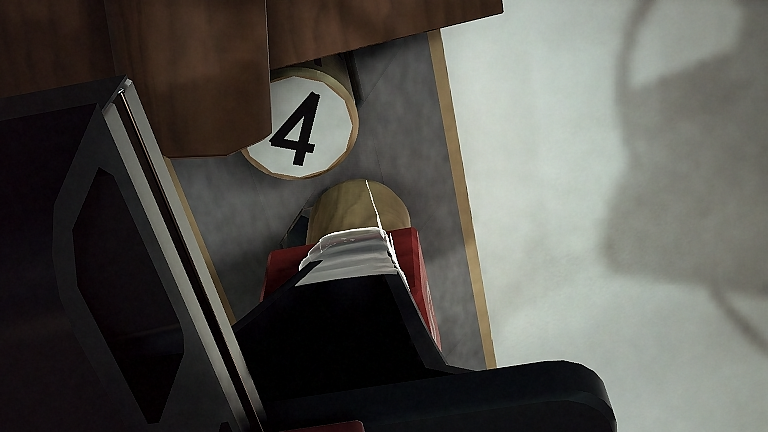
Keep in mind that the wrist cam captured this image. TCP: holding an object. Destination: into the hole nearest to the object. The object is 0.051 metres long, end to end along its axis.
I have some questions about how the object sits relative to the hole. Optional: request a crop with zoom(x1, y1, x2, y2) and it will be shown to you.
zoom(210, 90, 520, 400)
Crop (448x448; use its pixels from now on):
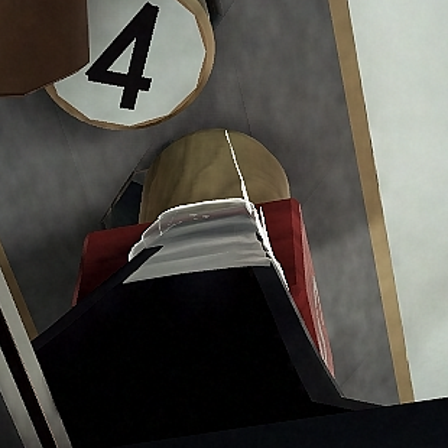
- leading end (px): (216, 182)
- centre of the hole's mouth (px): (187, 232)
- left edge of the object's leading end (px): (150, 189)
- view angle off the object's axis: 33°
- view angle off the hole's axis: 35°
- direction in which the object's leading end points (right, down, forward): [-0.01, -0.54, 0.84]
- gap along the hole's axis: 2 mm
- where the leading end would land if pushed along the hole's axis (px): (215, 175)
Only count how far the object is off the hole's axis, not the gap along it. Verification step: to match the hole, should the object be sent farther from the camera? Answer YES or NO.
YES
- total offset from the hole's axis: 12 mm
